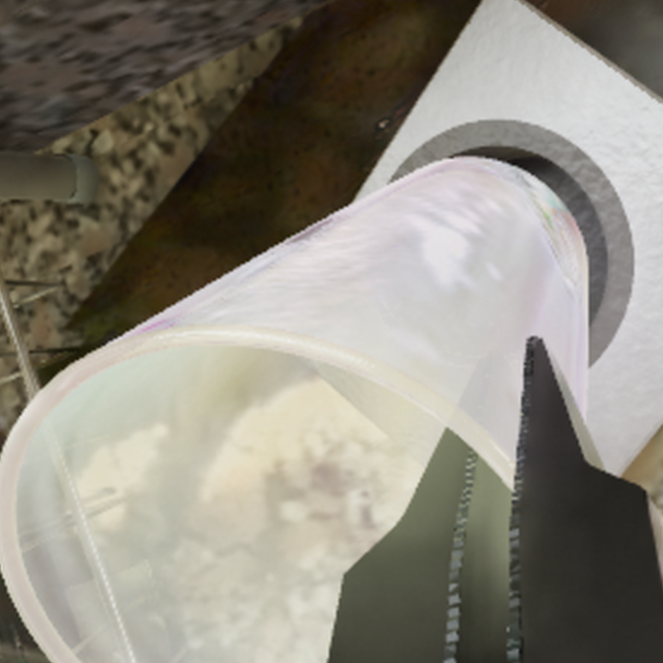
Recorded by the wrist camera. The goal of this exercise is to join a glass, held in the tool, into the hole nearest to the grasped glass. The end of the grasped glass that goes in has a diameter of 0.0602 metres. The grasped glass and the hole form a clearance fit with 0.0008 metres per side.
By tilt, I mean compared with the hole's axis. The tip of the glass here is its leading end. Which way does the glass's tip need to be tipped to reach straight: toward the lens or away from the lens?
Toward the lens, by 6°.
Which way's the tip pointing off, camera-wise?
Away from the camera.
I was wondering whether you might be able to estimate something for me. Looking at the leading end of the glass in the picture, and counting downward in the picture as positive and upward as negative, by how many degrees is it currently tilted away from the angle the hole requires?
-18°
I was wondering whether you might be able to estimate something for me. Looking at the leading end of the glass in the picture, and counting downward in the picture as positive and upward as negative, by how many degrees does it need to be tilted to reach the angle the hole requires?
+18°
